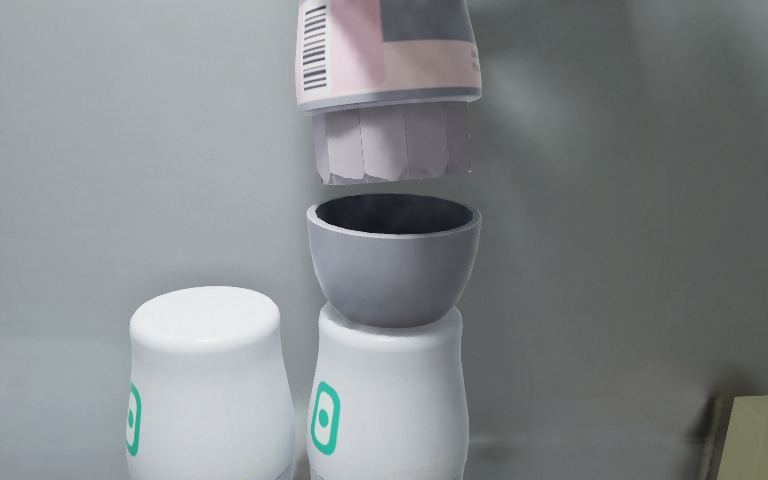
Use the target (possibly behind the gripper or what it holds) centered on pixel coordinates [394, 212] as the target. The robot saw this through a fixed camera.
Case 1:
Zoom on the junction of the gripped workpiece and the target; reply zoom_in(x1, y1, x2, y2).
zoom_in(250, 0, 600, 350)
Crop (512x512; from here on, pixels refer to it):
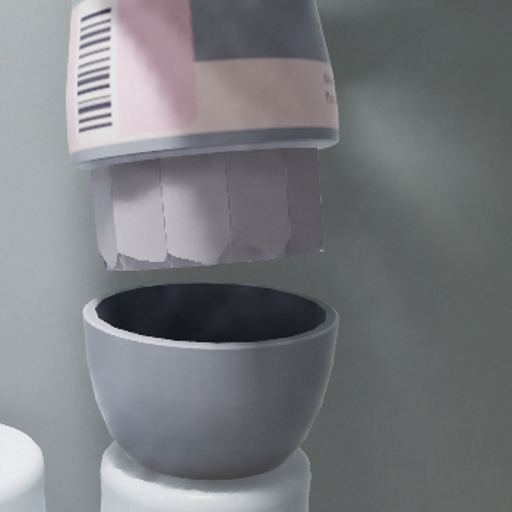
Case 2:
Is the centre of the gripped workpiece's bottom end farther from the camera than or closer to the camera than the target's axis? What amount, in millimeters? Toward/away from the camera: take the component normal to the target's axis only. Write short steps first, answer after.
Bottom at x=213, y=259, target at x=210, y=310
Gap along the axis ≈ 10.8 mm
Pushed straight in, it lands at x=212, y=310
Its miss has a component of 0.1 px farther from the camera
Scale that way ≈ 1.21 px/mm
Offset = 0.1 / 1.21 = 0.1 mm
Final answer: farther, 0.1 mm
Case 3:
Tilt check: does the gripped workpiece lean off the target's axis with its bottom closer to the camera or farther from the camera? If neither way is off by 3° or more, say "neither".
closer
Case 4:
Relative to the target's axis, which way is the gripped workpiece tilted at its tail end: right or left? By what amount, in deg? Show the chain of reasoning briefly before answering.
Bottom at x=213, y=259
50 mm back along its center line: x=192, y=10
If it were straight, that would be at x=220, y=4
The difference has a component of 28.7 px left
At about 5.09 px/mm, that's 28.7 / 5.09 = 5.6 mm
Its tail end leans asin(5.6 / 50) = 6° that way, so its bottom points right
Final answer: left, 6°
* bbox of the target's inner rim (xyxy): [96, 283, 324, 342]
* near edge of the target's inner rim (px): x=209, y=343
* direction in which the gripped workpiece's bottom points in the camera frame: [0.09, 0.99, 0.13]
